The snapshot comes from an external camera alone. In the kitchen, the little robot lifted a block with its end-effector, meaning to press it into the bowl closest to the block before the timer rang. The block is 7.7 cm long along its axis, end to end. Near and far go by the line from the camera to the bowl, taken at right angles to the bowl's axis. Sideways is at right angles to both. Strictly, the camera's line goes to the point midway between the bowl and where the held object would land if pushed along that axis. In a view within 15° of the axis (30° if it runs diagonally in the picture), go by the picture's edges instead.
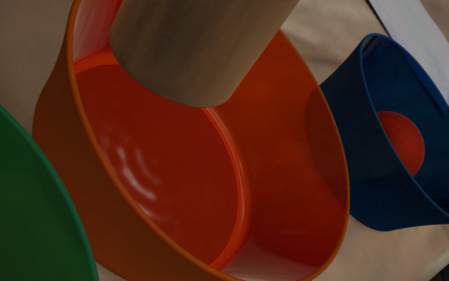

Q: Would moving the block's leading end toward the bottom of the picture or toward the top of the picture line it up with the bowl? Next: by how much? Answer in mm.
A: Down, 22.9 mm

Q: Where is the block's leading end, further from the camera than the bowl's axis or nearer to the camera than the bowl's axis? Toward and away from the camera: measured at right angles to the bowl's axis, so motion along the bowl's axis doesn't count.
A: Nearer

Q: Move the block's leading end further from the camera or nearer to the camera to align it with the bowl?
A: Further

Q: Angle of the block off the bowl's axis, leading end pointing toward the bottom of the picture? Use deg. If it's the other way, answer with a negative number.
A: 17
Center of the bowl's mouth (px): (237, 106)
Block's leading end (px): (172, 61)
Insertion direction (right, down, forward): [-0.66, 0.43, 0.62]
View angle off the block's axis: 60°
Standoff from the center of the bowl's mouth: 6.9 mm
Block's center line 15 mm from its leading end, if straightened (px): (206, 31)
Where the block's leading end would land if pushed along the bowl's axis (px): (158, 73)
